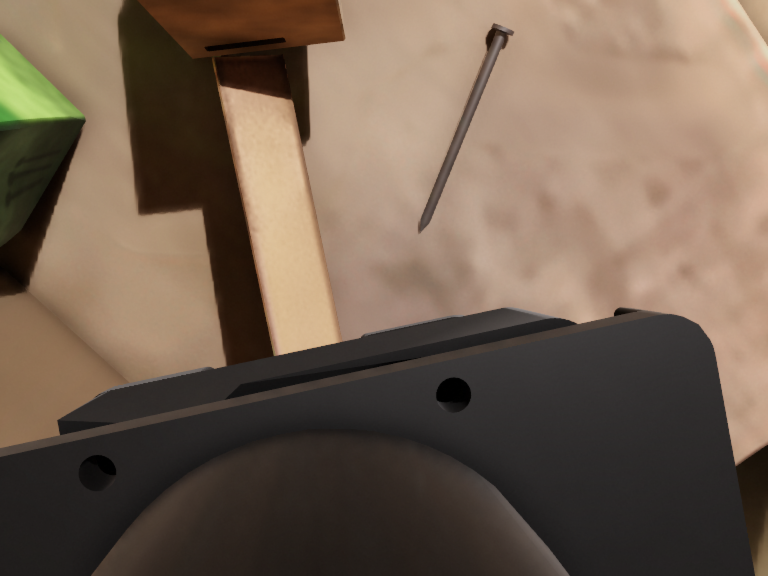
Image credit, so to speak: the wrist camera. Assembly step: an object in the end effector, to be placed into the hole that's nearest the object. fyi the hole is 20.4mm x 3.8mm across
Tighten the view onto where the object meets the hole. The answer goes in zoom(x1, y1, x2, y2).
zoom(90, 0, 460, 370)
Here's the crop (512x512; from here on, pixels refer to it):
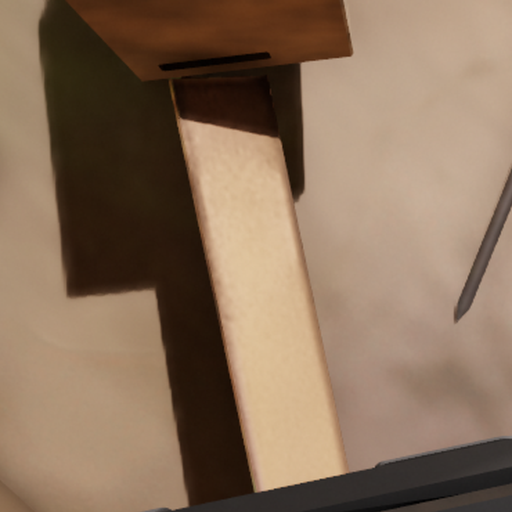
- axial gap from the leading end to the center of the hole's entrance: 3 mm
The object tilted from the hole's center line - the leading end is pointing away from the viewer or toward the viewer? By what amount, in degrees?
away, 1°
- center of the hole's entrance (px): [215, 61]
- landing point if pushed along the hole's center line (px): [217, 61]
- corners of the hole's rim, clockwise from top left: [157, 64], [268, 51], [271, 58], [162, 71]
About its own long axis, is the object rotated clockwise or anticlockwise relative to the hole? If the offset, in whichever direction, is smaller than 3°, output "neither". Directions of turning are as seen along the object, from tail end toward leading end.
clockwise
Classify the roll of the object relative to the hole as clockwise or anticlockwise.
clockwise
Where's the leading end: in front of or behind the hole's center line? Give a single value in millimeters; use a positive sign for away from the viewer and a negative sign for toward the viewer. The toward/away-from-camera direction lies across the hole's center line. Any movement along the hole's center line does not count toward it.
0
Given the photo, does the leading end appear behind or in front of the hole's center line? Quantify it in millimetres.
0 mm
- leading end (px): [219, 78]
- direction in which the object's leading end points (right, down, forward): [-0.20, -0.98, -0.02]
